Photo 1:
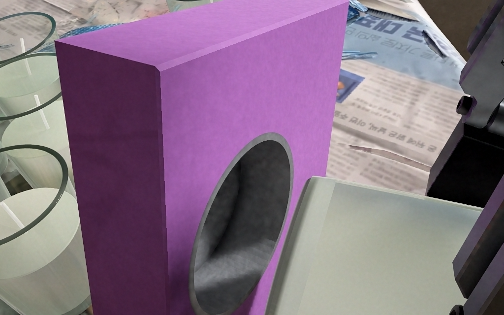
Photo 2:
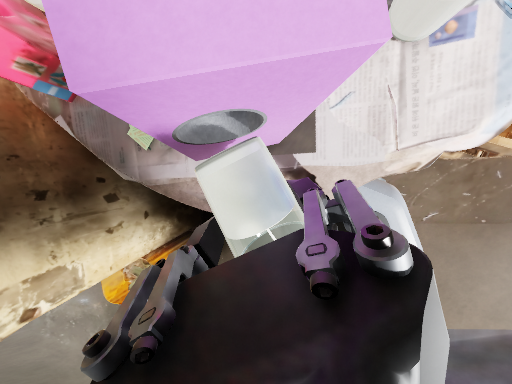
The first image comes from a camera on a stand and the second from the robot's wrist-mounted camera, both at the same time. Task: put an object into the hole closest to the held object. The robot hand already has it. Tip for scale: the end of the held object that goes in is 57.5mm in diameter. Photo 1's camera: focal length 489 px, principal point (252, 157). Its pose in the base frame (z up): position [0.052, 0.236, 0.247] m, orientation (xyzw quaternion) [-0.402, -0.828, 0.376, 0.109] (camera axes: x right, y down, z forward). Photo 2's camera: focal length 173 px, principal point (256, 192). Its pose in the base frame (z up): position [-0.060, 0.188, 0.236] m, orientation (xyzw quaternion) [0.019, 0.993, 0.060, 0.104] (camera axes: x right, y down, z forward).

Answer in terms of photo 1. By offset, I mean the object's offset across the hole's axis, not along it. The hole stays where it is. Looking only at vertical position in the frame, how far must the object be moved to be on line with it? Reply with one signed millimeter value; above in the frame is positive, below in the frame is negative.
+3 mm

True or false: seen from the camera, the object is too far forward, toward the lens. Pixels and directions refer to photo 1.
False

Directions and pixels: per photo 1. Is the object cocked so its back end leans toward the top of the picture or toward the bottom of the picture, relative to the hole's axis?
Up

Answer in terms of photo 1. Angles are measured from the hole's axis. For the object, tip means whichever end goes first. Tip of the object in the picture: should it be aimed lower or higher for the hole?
higher

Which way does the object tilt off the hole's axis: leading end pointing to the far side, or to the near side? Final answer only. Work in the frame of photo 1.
Near side
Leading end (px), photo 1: (285, 253)
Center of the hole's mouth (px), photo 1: (248, 227)
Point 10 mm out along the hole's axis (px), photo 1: (275, 238)
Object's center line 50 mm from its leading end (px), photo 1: (444, 304)
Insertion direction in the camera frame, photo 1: [-0.86, -0.28, 0.44]
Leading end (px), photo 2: (226, 152)
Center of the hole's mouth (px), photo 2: (222, 130)
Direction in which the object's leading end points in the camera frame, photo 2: [-0.45, -0.87, -0.21]
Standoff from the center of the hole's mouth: 15 mm
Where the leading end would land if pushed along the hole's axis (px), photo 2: (221, 132)
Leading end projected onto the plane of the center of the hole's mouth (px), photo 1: (247, 237)

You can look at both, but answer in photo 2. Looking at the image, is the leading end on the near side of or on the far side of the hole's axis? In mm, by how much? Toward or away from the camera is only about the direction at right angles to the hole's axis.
Far side, 4 mm

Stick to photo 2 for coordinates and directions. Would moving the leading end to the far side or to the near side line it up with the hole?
Near side
